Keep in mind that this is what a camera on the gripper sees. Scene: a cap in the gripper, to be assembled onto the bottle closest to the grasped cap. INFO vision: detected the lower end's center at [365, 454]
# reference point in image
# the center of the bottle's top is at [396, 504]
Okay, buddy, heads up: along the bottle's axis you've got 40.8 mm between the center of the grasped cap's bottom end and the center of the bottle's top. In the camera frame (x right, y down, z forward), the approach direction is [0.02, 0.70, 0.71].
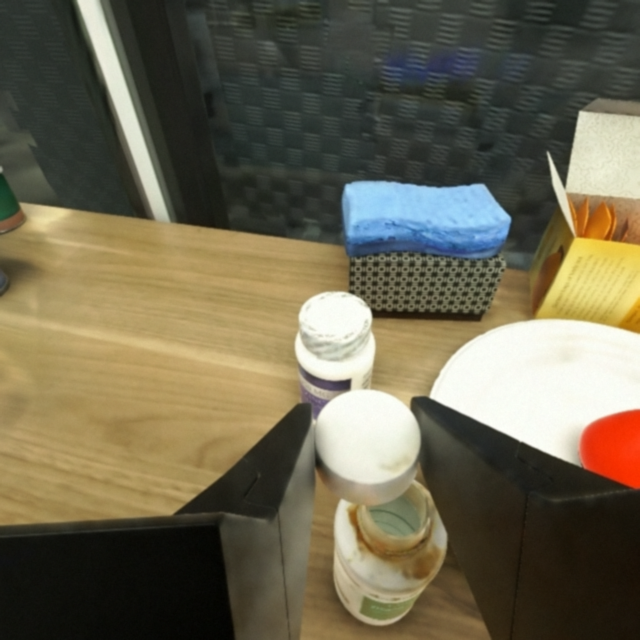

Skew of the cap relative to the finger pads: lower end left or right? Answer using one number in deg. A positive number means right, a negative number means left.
0.9

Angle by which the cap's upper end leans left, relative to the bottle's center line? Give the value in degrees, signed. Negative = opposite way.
2.5

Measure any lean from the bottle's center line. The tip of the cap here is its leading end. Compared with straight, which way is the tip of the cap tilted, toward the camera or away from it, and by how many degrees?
Toward the camera, 3.0°

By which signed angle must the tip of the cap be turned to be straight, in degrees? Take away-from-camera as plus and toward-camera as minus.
+3.0°

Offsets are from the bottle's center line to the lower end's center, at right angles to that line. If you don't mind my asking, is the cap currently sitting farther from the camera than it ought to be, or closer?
closer

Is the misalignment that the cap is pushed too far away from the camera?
No

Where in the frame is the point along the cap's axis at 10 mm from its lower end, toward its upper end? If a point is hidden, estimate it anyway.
[366, 433]

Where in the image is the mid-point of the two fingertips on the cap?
[354, 418]

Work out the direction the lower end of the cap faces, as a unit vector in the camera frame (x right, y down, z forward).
[0.05, 0.75, 0.67]

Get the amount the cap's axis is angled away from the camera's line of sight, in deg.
29.9

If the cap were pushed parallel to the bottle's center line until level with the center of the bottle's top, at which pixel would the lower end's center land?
[358, 510]

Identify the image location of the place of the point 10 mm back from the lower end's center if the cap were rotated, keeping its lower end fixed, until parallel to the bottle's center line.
[367, 435]
